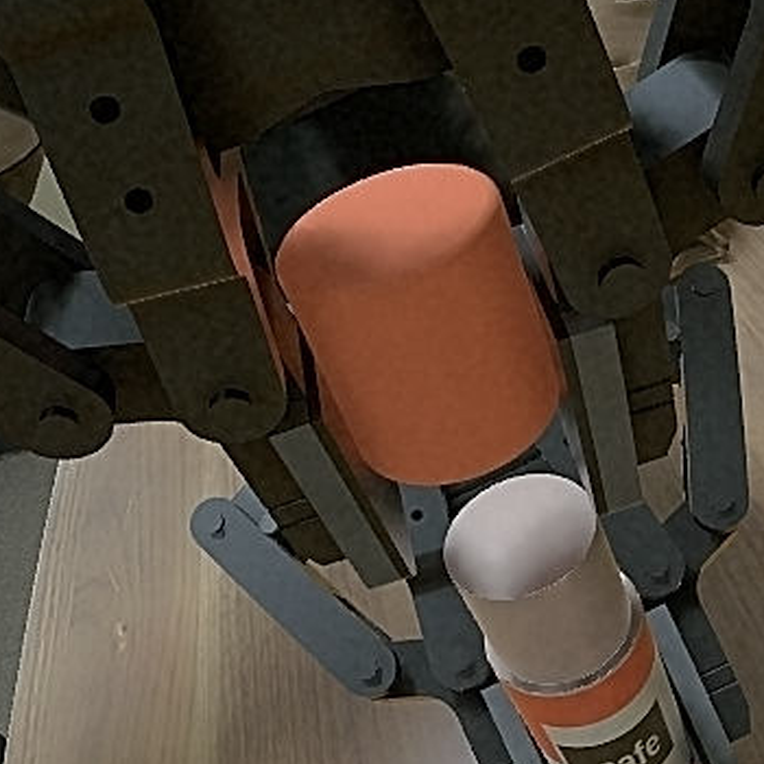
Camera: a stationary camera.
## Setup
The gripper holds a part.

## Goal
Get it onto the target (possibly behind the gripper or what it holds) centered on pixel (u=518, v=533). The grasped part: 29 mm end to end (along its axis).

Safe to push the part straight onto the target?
Not yet. Swing the part's back end 4° left, pivoting on its bottom. Shift the part 2.2 mm farther from the camera. Then guide it straight on.

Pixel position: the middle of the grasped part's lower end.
(456, 408)

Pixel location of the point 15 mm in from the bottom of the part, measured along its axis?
(420, 316)

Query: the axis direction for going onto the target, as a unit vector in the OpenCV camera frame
[0.39, 0.70, 0.60]

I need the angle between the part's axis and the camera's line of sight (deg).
51

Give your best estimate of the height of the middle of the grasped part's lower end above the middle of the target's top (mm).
27.8

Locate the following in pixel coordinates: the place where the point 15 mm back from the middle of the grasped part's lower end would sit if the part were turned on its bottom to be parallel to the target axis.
(412, 318)
